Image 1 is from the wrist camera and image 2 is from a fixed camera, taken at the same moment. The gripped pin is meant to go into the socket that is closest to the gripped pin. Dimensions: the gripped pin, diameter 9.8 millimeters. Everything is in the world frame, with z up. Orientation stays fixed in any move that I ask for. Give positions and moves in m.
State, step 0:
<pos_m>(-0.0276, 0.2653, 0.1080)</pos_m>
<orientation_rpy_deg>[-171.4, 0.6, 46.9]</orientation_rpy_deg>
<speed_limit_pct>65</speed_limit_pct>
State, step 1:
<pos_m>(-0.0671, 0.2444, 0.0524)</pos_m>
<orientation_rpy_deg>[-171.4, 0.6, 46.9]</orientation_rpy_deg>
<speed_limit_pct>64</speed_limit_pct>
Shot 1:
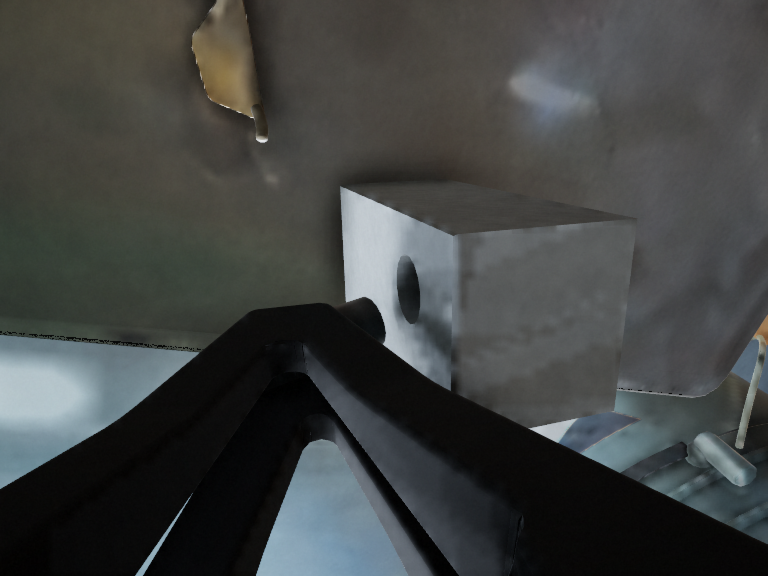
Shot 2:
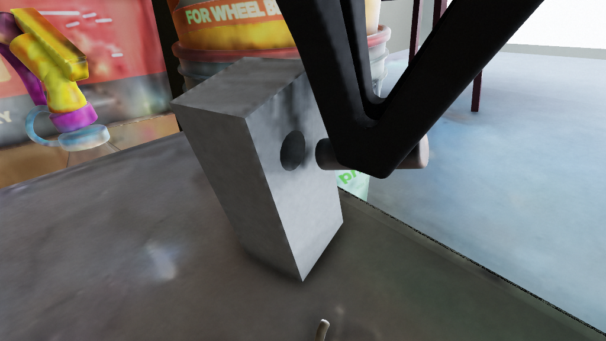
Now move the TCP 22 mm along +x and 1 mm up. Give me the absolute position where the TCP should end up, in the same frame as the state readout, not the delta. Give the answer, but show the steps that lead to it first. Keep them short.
Now at (-0.0671, 0.2444, 0.0524)
Move by (0.0220, 0.0000, 0.0010)
x: -0.0671 + 0.0220 = -0.0451
y: 0.2444 + 0.0000 = 0.2444
z: 0.0524 + 0.0010 = 0.0534
Answer: (-0.0451, 0.2444, 0.0534)

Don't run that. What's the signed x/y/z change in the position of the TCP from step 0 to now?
(-0.0395, -0.0209, -0.0556)
